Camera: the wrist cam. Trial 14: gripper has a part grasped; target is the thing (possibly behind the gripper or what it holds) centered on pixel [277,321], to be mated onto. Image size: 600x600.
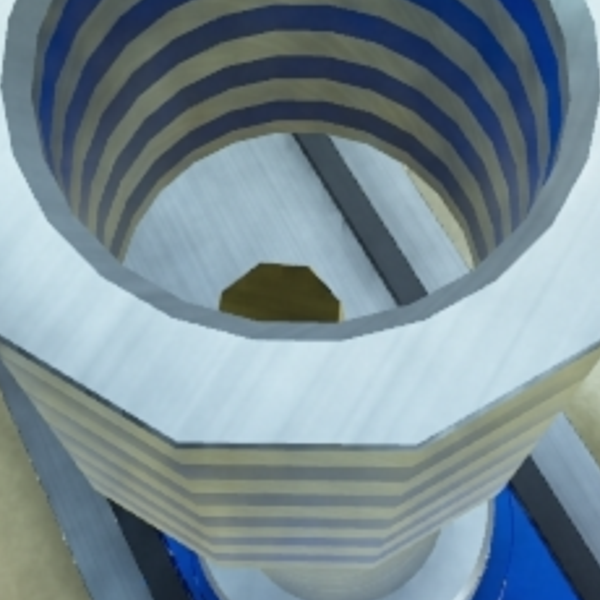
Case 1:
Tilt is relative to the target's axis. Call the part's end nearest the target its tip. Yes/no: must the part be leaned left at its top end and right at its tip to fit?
yes
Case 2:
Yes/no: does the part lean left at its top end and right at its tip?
no
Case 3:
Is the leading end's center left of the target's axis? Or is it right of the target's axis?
right
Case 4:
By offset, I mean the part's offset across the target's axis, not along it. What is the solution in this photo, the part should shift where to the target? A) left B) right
A
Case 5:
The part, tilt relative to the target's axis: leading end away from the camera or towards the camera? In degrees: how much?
away, 3 deg
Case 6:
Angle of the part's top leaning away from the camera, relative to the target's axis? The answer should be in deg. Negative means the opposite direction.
-3
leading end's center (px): (298, 299)
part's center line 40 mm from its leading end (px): (300, 86)
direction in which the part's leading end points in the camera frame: [0.00, 0.42, 0.91]
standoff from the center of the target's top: 4.5 mm
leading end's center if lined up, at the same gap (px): (271, 304)
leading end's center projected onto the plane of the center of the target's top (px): (303, 316)
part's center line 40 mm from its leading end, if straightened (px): (230, 74)
